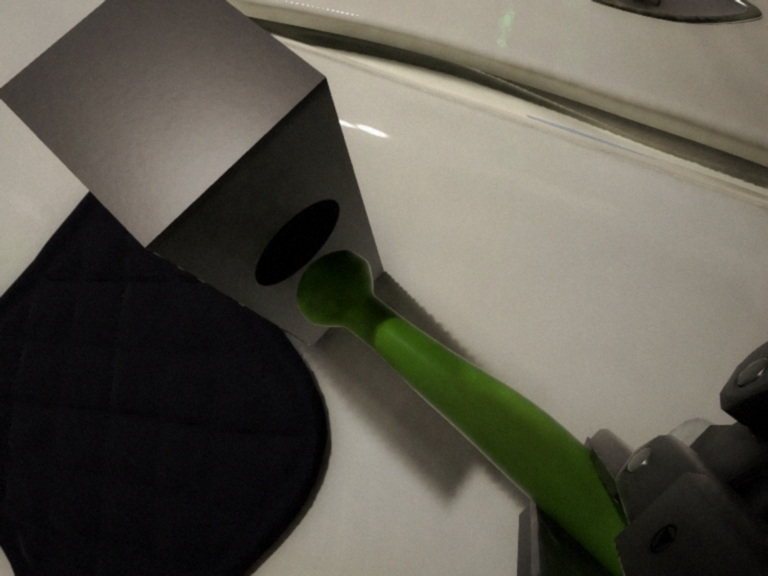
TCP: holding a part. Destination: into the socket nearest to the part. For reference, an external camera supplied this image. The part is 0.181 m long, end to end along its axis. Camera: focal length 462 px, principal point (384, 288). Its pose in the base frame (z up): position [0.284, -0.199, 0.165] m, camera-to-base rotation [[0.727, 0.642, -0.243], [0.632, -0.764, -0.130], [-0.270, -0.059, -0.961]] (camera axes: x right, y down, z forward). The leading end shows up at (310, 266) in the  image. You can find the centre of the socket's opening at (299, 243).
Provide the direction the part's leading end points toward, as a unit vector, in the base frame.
[-1.00, 0.01, 0.06]
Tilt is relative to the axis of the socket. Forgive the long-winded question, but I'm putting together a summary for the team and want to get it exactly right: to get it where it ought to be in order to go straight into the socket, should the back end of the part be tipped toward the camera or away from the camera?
Toward
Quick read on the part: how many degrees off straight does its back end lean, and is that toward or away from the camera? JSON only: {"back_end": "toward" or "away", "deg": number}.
{"back_end": "away", "deg": 3}
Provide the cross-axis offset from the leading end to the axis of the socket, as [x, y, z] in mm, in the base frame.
[0.0, 4.1, 8.8]
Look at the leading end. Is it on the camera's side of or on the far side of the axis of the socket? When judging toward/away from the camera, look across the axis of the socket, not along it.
far side
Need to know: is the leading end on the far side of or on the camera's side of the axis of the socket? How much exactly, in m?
0.0094 m to the far side
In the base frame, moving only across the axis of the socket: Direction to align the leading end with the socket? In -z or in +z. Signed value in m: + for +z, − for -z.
0.0088
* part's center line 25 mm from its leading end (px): (382, 332)
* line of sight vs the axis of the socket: 65°
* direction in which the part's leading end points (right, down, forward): [-0.73, -0.65, 0.19]
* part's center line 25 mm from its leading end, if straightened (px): (382, 332)
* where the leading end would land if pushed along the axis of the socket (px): (305, 261)
